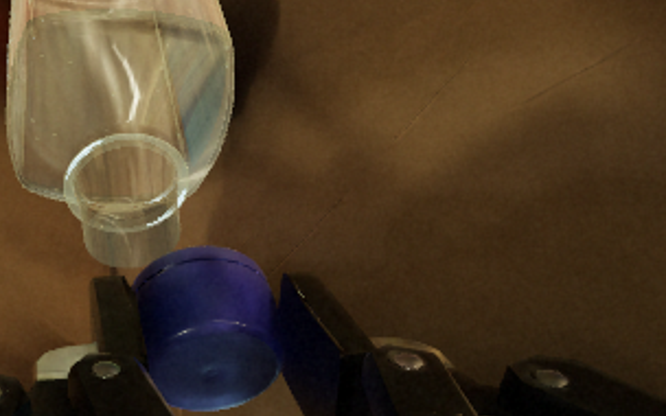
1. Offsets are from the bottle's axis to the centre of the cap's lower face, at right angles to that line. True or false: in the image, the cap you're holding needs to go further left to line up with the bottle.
True
